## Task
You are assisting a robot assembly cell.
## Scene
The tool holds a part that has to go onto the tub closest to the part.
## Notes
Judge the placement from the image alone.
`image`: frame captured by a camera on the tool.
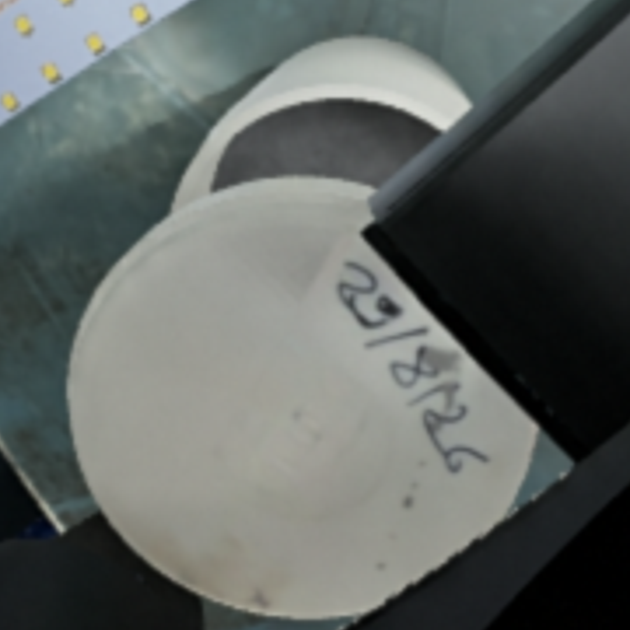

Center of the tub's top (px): (341, 262)
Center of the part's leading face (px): (304, 389)
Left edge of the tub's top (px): (166, 225)
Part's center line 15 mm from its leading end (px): (297, 439)
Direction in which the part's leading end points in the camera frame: [0.03, -0.12, 0.99]
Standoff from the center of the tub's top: 11.6 mm
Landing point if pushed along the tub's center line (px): (312, 354)

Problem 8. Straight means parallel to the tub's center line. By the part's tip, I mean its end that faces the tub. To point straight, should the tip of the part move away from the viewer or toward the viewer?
toward

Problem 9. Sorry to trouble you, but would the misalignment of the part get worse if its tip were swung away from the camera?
Yes

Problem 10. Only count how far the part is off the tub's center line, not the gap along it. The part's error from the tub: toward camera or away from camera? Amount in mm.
Away from camera, 15.9 mm.

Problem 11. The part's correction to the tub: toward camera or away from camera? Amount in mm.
Toward camera, 15.9 mm.

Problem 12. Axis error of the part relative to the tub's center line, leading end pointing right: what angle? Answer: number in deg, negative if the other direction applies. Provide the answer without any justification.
-2
